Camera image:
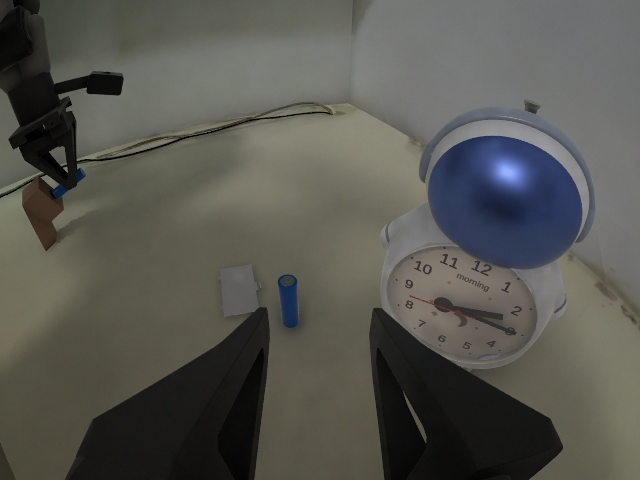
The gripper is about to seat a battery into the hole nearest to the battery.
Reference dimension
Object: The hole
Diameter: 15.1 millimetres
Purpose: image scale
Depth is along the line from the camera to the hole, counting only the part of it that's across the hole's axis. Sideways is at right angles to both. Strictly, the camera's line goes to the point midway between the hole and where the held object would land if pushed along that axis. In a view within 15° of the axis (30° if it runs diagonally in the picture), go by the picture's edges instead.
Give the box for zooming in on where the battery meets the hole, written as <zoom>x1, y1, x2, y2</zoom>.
<zoom>10, 130, 110, 230</zoom>
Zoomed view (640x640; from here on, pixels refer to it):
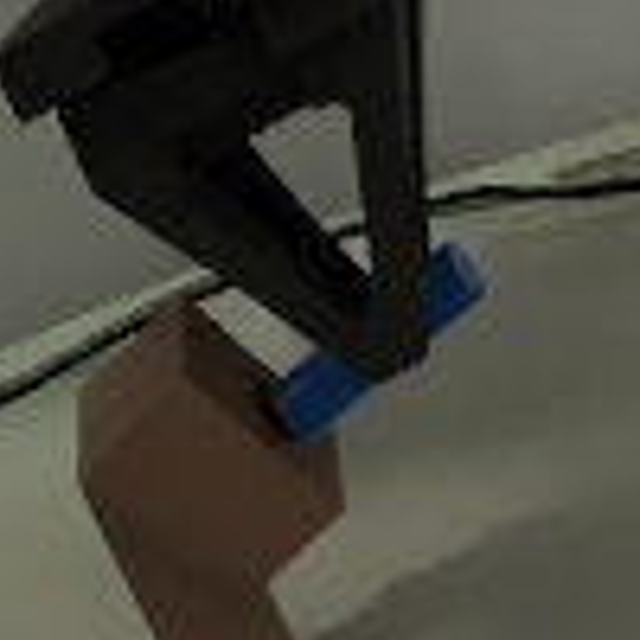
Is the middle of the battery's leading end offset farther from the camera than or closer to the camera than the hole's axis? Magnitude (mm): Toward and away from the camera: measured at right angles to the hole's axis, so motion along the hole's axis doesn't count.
Unclear from this view: probably between 13.0 mm closer and 2.0 mm farther. I'd look again from closer, or from another side.
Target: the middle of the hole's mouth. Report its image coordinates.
[276, 411]
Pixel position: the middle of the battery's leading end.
[290, 415]
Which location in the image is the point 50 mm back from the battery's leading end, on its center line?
[469, 266]
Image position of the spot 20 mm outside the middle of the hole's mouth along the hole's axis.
[342, 350]
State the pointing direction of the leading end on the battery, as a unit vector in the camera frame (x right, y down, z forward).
[-0.80, 0.55, -0.22]
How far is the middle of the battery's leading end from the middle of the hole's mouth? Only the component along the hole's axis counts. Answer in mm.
3.6 mm
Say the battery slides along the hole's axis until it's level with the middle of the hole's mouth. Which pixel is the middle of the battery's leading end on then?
[278, 426]
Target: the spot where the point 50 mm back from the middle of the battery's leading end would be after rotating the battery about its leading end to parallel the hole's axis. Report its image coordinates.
[464, 260]
